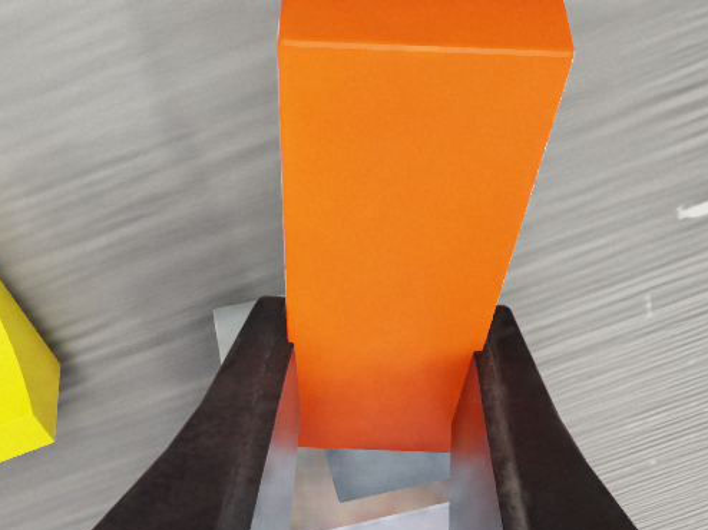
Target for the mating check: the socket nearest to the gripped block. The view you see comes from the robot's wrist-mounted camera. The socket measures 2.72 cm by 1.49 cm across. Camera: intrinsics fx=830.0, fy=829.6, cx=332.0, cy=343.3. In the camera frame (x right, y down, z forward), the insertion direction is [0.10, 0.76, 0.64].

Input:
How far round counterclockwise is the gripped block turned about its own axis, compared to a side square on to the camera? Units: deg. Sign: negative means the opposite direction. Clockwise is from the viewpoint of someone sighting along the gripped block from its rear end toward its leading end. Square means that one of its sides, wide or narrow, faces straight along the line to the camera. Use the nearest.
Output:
+6.2

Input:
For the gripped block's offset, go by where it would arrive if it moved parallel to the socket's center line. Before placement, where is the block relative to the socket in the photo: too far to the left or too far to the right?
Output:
It's too far to the left.

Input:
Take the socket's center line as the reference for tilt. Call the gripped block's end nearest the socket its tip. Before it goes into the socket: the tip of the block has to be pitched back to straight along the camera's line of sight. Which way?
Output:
Toward the lens

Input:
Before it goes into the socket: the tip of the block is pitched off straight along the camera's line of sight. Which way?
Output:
Away from the lens

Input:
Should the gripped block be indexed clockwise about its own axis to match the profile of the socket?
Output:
no

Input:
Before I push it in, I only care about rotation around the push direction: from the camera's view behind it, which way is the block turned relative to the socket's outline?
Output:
Clockwise

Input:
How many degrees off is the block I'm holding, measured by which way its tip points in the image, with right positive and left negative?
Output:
-6.8°

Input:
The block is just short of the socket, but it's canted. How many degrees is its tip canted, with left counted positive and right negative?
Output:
+6.8°

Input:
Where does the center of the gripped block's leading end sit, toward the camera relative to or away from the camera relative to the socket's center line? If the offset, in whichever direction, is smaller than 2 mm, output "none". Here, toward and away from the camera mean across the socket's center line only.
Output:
none
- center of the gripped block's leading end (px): (371, 414)
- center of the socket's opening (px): (406, 453)
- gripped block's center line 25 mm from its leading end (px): (382, 327)
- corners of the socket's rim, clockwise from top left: (321, 439), (467, 407), (497, 467), (339, 503)
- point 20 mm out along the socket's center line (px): (401, 367)
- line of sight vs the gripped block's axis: 29.7 degrees
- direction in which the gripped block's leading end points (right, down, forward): [-0.02, 0.56, 0.83]
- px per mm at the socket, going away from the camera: 4.3
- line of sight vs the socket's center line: 42.3 degrees
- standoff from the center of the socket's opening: 9.6 mm
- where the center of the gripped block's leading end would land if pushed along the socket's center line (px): (375, 453)
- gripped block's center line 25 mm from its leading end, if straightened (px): (359, 294)
